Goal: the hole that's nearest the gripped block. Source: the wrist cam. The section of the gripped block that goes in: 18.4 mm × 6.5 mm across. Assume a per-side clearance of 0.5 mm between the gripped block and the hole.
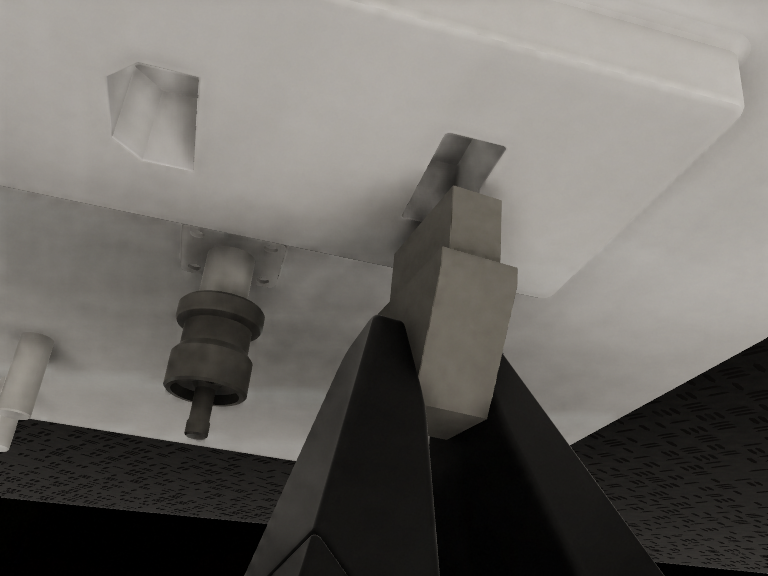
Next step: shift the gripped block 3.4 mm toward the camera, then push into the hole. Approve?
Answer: No. Turn the gripped block 7° counterclockwise, as seen from its rear end. Then make that move, and push it straight in.
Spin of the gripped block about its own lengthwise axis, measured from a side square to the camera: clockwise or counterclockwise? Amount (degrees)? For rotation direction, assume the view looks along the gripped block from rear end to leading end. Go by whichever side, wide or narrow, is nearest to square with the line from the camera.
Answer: clockwise, 24°
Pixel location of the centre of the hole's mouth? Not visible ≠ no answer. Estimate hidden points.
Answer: (449, 185)
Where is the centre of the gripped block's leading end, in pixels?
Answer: (444, 229)
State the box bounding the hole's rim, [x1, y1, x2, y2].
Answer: [400, 132, 507, 229]
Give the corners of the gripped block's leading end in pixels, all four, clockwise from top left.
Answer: (453, 185), (502, 200), (437, 266), (394, 254)
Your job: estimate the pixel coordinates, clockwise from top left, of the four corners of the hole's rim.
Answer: (445, 132), (507, 147), (453, 229), (400, 217)
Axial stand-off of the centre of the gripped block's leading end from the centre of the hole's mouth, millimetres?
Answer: 4.4 mm
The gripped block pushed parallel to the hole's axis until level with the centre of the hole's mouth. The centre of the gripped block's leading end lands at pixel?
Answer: (446, 200)
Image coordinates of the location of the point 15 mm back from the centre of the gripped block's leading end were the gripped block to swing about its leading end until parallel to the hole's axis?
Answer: (436, 336)
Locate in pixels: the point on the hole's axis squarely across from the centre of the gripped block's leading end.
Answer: (447, 214)
